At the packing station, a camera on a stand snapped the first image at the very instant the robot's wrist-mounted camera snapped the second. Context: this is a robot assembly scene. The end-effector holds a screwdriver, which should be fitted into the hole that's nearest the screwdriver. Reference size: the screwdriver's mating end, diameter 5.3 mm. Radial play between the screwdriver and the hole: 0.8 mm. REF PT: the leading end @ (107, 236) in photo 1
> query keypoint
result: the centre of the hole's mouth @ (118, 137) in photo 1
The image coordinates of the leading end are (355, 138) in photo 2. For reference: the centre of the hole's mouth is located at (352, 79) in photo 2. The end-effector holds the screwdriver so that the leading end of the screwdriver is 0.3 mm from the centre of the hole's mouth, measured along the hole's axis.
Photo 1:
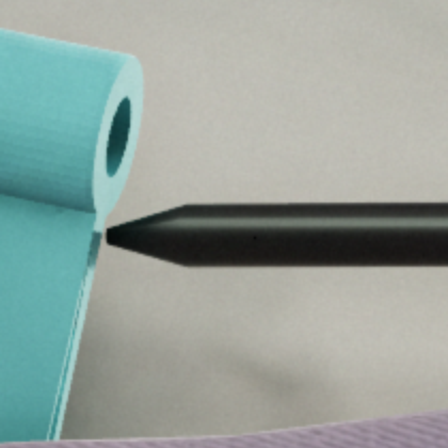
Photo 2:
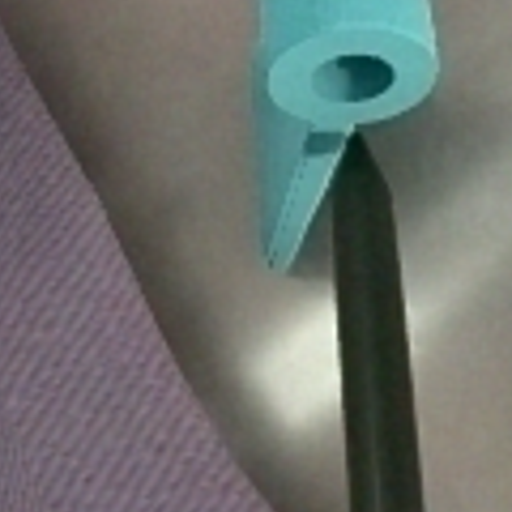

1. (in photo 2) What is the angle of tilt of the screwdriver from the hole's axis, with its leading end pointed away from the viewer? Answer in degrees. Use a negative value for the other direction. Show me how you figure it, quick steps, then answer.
If it were straight, the screwdriver would be seen about 59° from end-on
It's seen about 46° from end-on
Its rear end leans 59 - 46 = 13° toward the viewer, so its leading end points away from the viewer
So: 13
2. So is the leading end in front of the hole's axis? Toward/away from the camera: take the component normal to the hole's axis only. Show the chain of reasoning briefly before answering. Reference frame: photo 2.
Photo 2: leading end at (355, 138), hole at (352, 79)
Photo 1: leading end at (107, 236), hole at (118, 137)
Let g be the gap along the axis, d the offset away from photo 2's camera, and s the offset to the right in photo 2
s ≈ -0.3 mm
In photo 2 it looks 5.0 mm out along the axis: 0.83 g + 0.56 d = 5.0
In photo 1 it looks 8.3 mm across the axis (down is positive): 0.96 d - 0.29 s = 8.3
Solving: g = 0.3 mm, d = 8.6 mm
So: No
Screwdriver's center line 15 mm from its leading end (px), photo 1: (281, 235)
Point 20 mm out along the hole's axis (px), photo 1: (350, 185)
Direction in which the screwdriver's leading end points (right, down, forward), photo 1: [-0.96, 0.02, 0.27]
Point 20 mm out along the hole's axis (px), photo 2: (376, 308)
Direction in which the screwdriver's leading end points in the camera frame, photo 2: [-0.02, -0.78, 0.63]
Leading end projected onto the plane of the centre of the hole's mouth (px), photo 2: (355, 135)
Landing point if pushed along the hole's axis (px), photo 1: (104, 235)
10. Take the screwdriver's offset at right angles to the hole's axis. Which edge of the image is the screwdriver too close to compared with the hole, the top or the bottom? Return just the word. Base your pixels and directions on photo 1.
bottom
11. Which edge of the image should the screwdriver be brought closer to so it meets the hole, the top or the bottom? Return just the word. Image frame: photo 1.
top
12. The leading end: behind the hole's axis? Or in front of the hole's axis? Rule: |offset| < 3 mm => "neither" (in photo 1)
neither
